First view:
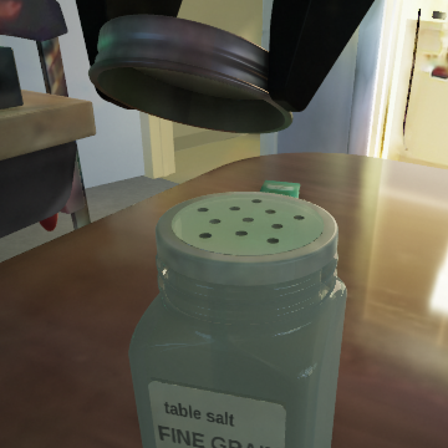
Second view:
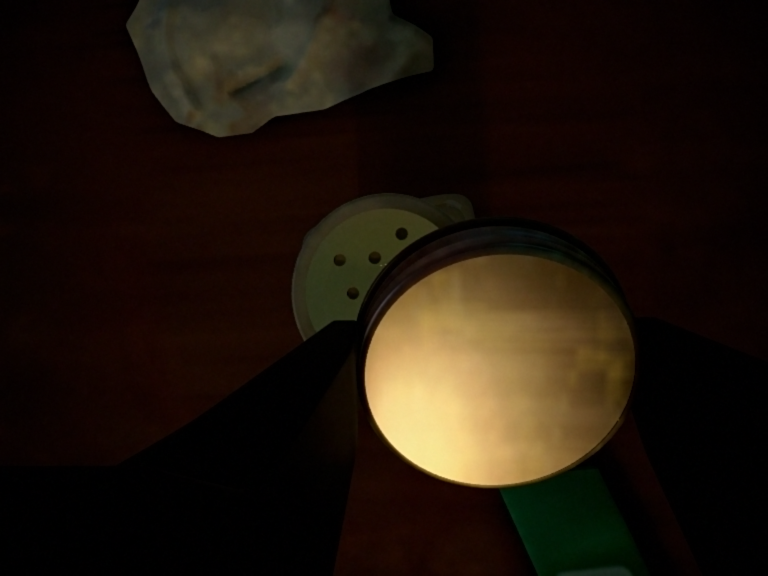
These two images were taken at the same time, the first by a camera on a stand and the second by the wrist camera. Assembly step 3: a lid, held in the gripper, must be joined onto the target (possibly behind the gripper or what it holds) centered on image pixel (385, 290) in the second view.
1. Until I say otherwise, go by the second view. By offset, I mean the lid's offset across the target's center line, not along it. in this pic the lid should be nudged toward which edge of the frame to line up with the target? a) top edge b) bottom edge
a
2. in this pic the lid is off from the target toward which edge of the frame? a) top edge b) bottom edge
b
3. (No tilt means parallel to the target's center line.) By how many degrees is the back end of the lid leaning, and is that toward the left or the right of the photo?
6°, toward the right.
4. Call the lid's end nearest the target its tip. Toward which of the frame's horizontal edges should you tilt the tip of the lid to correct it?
Toward the bottom edge
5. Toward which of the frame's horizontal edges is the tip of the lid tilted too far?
Toward the top edge
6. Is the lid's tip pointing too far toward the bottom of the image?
No
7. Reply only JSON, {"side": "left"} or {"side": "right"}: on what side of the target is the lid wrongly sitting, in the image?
{"side": "right"}
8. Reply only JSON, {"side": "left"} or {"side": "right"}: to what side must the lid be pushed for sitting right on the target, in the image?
{"side": "left"}
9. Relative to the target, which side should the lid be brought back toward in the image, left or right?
Left
